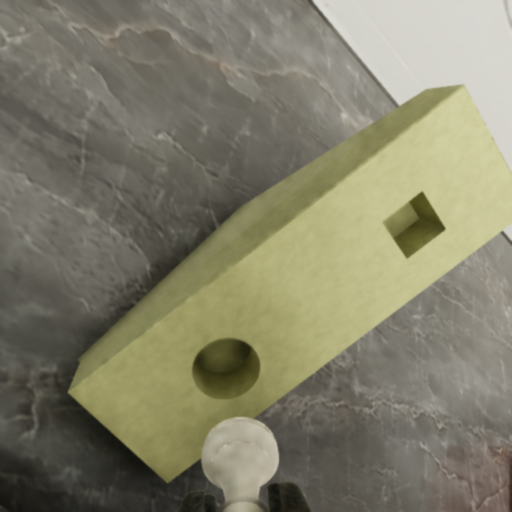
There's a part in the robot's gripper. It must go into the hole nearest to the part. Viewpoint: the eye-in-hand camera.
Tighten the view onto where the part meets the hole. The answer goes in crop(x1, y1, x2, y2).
crop(100, 242, 370, 512)
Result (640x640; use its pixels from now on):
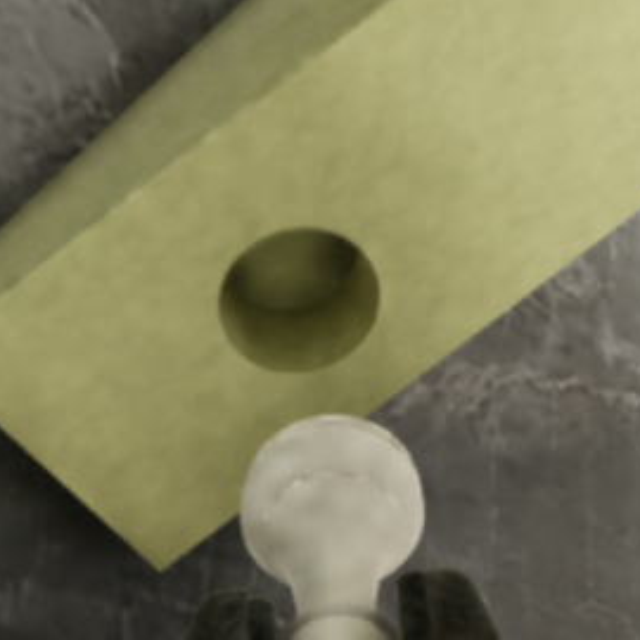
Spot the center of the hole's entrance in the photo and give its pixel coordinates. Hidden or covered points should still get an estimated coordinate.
(299, 301)
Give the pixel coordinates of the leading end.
(331, 485)
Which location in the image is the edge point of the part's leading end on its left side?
(245, 499)
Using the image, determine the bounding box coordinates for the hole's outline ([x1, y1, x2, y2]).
[218, 227, 379, 373]
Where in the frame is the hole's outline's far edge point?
(312, 371)
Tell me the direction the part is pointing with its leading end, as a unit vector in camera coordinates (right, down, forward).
[-0.06, -0.28, 0.96]
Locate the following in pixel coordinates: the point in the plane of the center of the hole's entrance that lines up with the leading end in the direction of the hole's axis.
(300, 315)
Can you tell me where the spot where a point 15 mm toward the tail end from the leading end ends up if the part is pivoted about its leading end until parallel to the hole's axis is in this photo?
(351, 595)
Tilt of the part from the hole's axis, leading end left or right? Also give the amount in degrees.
right, 5°
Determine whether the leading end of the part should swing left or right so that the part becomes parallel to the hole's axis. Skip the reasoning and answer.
left
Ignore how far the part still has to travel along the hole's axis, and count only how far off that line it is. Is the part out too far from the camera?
Yes
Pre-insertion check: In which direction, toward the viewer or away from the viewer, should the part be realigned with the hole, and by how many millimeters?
Toward the viewer, 2 mm
